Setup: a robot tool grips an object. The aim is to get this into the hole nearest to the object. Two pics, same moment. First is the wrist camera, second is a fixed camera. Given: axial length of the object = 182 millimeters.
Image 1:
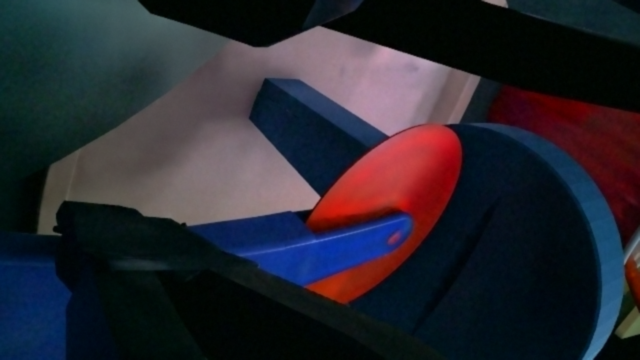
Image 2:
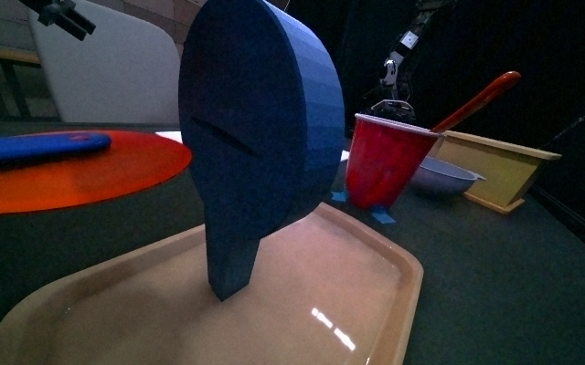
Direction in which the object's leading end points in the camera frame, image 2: [0.70, -0.24, 0.68]
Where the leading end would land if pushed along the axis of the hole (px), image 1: (452, 210)
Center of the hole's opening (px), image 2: (219, 134)
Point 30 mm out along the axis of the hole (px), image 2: (116, 135)
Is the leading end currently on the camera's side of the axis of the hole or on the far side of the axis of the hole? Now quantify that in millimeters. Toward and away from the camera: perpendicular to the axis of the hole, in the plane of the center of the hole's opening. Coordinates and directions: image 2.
17.0 mm to the far side
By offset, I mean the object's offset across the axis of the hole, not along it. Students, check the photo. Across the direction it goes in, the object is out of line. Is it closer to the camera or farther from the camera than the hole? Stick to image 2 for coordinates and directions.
Farther
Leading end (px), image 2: (186, 147)
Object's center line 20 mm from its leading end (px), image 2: (126, 153)
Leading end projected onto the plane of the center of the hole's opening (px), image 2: (202, 146)
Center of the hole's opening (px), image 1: (453, 269)
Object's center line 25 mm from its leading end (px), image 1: (389, 219)
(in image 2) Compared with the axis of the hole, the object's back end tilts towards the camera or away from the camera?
Away
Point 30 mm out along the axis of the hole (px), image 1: (397, 288)
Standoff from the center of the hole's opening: 6.8 mm
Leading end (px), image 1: (441, 213)
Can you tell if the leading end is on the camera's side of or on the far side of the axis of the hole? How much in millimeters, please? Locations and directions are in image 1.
5.6 mm to the camera's side
